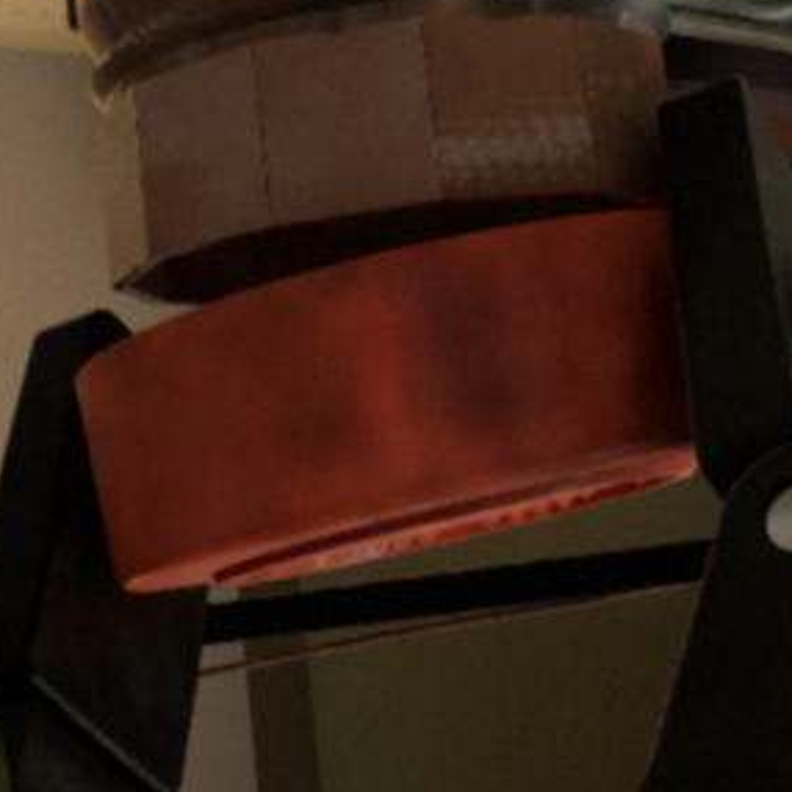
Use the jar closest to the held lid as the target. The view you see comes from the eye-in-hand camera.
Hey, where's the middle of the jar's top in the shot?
(405, 256)

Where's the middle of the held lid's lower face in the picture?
(410, 308)

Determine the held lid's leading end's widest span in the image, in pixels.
682 px

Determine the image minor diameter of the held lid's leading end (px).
108 px

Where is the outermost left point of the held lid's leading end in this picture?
(77, 387)

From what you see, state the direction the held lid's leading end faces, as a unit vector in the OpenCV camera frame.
[-0.23, -0.93, 0.28]

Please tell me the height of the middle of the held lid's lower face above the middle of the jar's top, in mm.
5.0 mm

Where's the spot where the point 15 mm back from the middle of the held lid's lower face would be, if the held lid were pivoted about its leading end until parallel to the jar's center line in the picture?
(433, 490)

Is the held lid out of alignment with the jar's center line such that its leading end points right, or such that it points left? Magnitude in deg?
Left, 6°

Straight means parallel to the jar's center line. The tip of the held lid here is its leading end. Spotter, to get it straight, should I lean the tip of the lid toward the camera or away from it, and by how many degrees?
Toward the camera, 2°

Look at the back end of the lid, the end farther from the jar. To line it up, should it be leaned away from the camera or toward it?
Away

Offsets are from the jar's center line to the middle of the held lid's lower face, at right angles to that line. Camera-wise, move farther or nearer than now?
Farther

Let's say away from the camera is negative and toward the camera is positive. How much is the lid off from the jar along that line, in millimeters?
+3.8 mm
